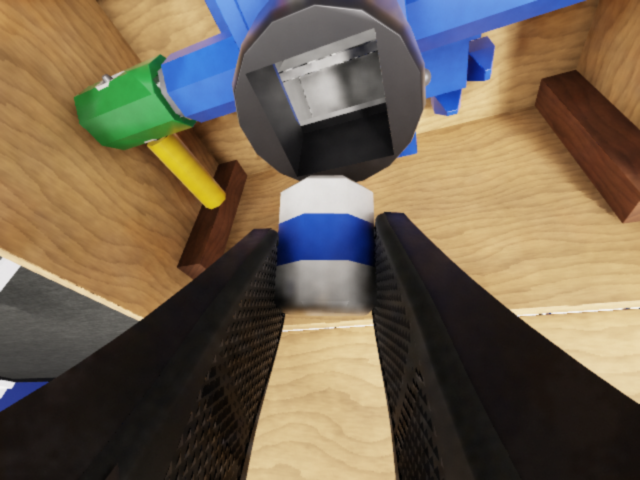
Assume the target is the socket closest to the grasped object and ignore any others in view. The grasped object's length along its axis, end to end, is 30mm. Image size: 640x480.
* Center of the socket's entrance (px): [327, 118]
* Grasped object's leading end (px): [327, 193]
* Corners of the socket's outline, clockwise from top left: [244, 73], [375, 27], [394, 155], [296, 177]
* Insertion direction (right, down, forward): [0.05, -0.80, 0.60]
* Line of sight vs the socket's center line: 31°
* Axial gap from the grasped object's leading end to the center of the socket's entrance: 11.6 mm
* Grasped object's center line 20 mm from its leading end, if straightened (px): [323, 259]
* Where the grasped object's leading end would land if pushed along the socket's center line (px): [328, 164]
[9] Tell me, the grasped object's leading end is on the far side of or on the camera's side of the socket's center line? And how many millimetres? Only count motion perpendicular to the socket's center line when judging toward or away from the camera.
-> 13.5 mm to the far side
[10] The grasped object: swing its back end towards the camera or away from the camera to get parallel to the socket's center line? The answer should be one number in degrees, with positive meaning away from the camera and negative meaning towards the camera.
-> -20
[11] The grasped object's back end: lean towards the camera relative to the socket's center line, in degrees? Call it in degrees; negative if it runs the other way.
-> -20
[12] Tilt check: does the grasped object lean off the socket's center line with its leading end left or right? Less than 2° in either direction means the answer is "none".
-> Left
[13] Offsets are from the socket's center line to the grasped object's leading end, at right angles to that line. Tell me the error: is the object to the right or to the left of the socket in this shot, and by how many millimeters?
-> To the right, 1.0 millimeters
